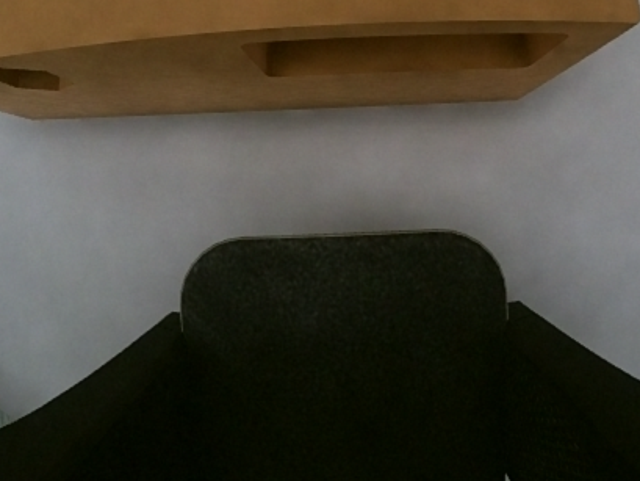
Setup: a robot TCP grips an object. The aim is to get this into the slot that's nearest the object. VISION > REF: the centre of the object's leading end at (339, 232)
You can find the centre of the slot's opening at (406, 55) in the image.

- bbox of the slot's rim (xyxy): [237, 33, 573, 77]
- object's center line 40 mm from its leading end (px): (352, 447)
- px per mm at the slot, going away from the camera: 1.8
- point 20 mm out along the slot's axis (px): (413, 173)
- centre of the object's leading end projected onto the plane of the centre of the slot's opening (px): (333, 61)
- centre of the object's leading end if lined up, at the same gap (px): (415, 229)

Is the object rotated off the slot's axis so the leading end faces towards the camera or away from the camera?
away

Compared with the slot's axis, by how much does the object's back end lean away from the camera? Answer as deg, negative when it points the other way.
-4

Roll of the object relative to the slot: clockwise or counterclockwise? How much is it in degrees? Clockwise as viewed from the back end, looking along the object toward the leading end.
clockwise, 2°

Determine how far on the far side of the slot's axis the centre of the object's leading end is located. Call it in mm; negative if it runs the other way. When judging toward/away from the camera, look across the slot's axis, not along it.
1

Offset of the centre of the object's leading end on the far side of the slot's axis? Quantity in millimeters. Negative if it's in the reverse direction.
1

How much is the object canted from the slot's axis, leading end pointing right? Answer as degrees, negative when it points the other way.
-1

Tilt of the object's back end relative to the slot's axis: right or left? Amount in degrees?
right, 1°

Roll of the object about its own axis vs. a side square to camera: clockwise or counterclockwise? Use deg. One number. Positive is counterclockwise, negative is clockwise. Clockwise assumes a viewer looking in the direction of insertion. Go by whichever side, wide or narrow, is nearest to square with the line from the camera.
1
